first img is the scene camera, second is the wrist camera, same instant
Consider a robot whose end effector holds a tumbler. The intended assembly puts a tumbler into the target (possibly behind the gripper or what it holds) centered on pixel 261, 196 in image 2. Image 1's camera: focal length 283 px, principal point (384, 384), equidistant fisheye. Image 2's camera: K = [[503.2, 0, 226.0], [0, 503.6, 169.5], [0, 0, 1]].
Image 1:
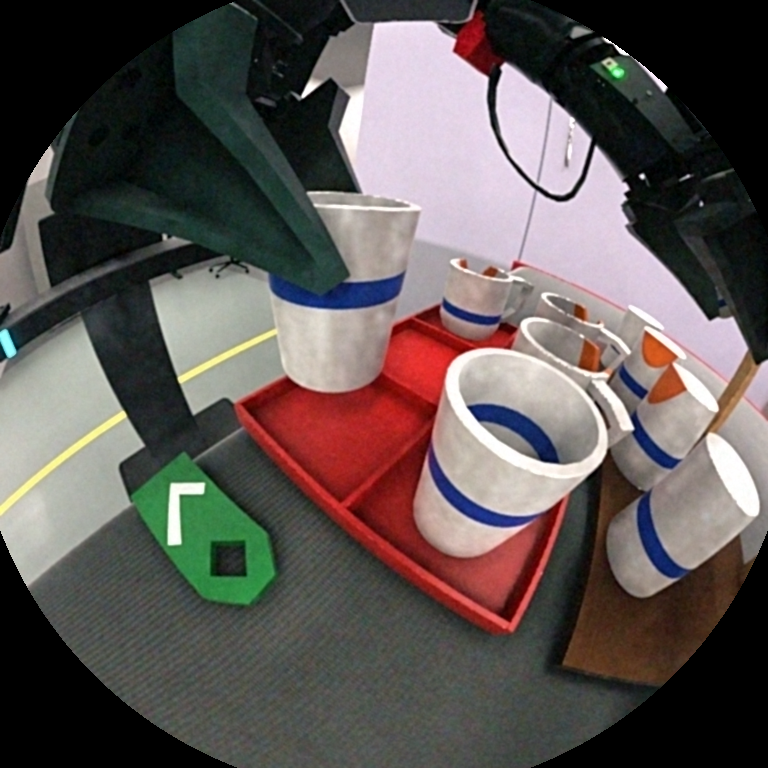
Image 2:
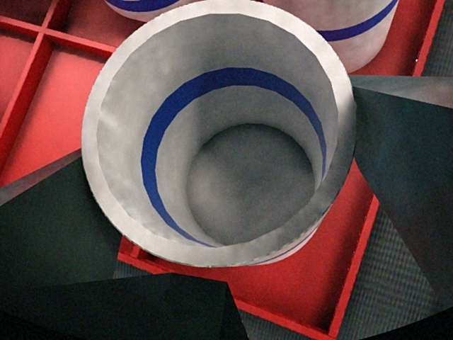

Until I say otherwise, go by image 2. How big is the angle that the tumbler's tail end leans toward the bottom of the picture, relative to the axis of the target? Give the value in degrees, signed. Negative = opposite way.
-2

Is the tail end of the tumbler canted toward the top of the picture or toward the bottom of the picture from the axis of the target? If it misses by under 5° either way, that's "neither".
neither

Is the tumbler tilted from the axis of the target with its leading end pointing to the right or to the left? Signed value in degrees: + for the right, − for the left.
-3

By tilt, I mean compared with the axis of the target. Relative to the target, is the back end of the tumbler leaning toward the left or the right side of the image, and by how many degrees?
Toward the right side, 3 degrees

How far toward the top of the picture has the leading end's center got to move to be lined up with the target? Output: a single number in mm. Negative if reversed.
3

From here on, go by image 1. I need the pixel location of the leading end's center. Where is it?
(332, 357)

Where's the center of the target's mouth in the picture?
(340, 407)

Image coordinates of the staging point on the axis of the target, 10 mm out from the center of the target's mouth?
(341, 392)

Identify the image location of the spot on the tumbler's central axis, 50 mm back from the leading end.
(338, 242)

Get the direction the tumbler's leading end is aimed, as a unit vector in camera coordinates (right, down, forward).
[-0.13, 0.74, 0.66]

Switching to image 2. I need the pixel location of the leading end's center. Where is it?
(253, 192)

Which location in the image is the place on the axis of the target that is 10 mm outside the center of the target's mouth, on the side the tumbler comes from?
(257, 192)

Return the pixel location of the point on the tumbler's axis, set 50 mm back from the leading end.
(227, 147)

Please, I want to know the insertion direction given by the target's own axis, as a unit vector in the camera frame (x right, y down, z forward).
[0.21, 0.20, 0.96]

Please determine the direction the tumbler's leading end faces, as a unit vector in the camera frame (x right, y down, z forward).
[0.17, 0.24, 0.96]

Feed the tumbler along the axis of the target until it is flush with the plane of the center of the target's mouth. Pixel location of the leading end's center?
(267, 205)

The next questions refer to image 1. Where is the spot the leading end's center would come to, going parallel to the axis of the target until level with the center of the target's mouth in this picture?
(333, 407)
